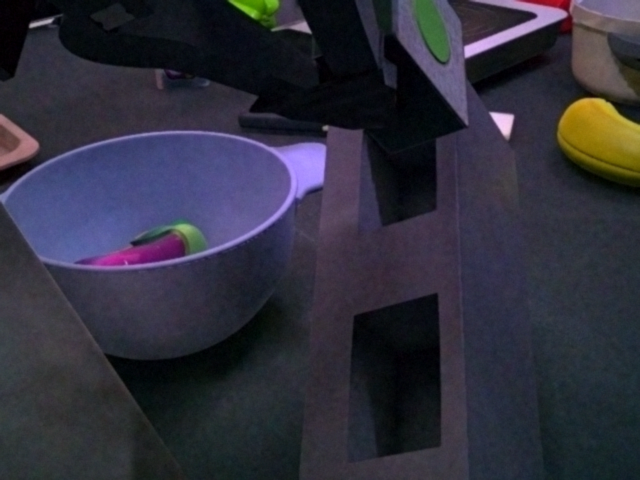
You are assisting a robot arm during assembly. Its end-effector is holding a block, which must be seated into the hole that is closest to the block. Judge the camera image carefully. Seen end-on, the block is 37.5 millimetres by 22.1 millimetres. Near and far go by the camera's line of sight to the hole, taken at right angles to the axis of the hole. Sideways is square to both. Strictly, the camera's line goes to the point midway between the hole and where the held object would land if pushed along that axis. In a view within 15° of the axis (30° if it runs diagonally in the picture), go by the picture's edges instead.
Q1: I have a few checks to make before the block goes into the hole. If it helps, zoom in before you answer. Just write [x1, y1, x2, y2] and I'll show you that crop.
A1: [300, 0, 620, 320]
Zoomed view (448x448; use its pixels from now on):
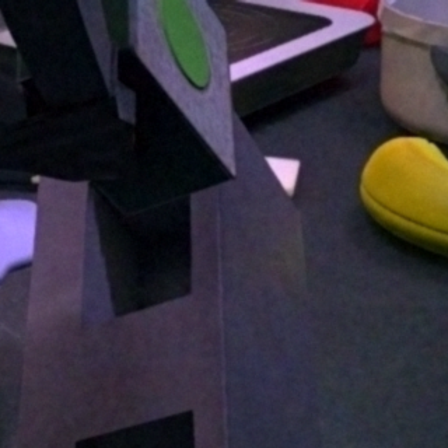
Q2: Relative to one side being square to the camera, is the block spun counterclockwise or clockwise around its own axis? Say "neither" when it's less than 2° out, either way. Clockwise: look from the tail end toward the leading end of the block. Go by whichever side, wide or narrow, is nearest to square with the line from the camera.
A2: Clockwise
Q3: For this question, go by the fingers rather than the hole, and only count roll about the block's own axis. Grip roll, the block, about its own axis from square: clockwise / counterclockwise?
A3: Counterclockwise
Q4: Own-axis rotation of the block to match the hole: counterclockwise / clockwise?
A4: Counterclockwise
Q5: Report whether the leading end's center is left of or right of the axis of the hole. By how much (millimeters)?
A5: 19.3 mm right
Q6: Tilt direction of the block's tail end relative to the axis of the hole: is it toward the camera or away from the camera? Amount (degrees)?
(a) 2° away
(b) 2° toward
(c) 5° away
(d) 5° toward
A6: d
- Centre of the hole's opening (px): [136, 233]
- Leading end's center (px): [179, 123]
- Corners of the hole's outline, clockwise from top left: [87, 182], [189, 142], [192, 293], [79, 329]
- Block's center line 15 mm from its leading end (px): [140, 75]
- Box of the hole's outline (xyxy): [79, 142, 192, 329]
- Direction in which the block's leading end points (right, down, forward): [0.55, 0.45, 0.71]
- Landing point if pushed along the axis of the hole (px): [218, 178]
